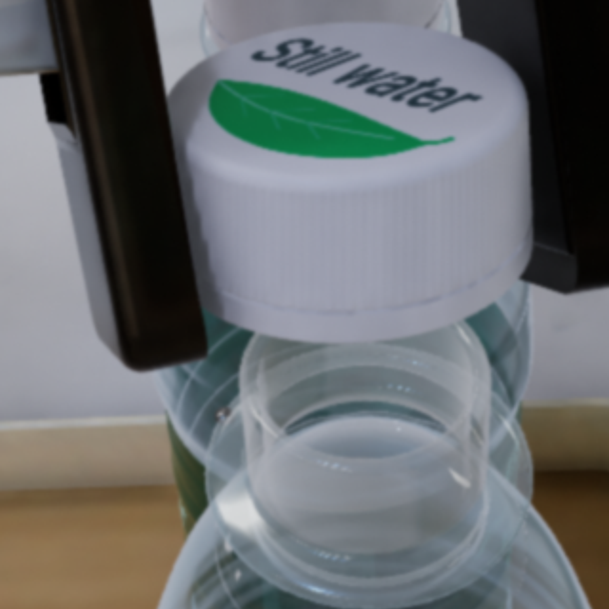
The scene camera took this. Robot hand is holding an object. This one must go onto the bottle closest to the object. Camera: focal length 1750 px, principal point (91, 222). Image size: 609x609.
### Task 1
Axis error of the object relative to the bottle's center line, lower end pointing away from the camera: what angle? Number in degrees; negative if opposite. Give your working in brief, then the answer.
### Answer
If it were straight, the object would be seen about 45° from end-on
It's seen about 59° from end-on
Its upper end leans 59 - 45 = 14° away from the camera, so its lower end points toward the camera
=> -14
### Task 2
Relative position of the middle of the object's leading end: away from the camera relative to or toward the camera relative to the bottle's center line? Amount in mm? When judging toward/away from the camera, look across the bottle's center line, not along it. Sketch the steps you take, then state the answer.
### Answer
Lower end at (347, 243), bottle at (363, 371)
Gap along the axis ≈ 22.3 mm
Pushed straight on, it lands at (353, 399)
Its miss has a component of 28.1 px toward the camera
Scale that way ≈ 7.62 px/mm
Offset = 28.1 / 7.62 = 3.7 mm
=> Toward, 3.7 mm
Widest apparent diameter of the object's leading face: 364 px
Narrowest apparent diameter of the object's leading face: 187 px
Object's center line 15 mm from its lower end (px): (340, 96)
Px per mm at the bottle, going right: 10.0
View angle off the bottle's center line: 40°
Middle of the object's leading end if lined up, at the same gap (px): (359, 214)
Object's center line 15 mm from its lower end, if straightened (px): (343, 120)
